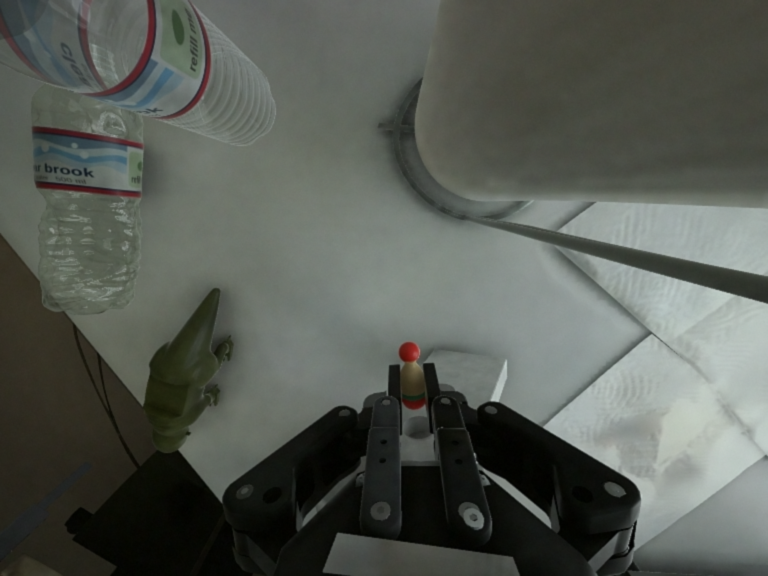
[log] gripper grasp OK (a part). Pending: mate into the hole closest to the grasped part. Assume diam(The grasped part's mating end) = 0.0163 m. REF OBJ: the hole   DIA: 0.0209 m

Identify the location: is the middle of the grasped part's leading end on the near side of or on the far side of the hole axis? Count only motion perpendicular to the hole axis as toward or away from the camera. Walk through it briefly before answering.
Leading end at (414, 403), hole at (418, 427)
Gap along the axis ≈ 23.0 mm
Pushed straight in, it lands at (418, 436)
Its miss has a component of 9.3 px to the near side
Scale that way ≈ 1.14 px/mm
Offset = 9.3 / 1.14 = 8.2 mm
Final answer: Near side
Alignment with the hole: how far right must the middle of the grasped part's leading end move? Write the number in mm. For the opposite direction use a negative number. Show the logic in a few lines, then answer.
Leading end at (414, 403), hole at (418, 427)
Gap along the axis ≈ 23.0 mm
Pushed straight in, it lands at (418, 436)
Its miss has a component of 1.6 px left
Scale that way ≈ 1.61 px/mm
Offset = 1.6 / 1.61 = 1.0 mm
Final answer: 1.0
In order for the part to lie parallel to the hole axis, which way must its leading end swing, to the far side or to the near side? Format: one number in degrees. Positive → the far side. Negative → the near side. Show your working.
If it were straight, the part would be seen about 54° from end-on
It's seen about 53° from end-on
Its back end leans 54 - 53 = 1° to the near side, so its leading end points to the far side
Final answer: -1
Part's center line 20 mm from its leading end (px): (411, 373)
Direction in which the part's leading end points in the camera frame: [0.11, 0.95, 0.28]
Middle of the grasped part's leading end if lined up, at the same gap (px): (415, 395)
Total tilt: 1°
